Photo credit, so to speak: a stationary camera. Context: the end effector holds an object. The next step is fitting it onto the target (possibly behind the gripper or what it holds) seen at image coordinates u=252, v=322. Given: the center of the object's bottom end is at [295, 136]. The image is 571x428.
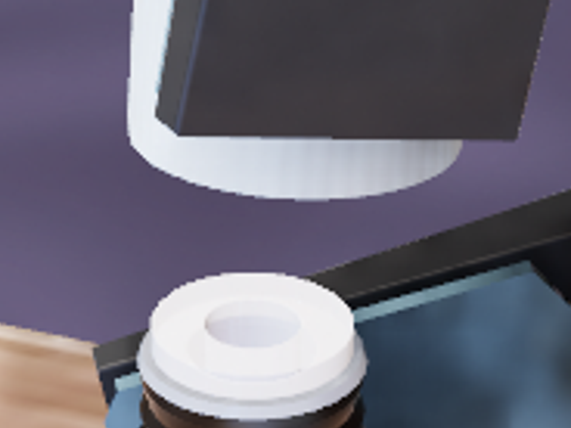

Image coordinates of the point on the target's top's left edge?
[149, 322]
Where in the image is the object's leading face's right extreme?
[462, 142]
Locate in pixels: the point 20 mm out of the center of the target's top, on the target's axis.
[253, 111]
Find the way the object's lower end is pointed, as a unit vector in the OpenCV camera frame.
[-0.02, 0.92, 0.39]
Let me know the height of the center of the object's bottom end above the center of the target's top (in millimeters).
17.8 mm
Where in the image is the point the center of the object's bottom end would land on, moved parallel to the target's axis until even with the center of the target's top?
[293, 324]
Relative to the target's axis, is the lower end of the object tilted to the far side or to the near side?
near side
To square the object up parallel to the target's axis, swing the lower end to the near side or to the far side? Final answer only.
far side
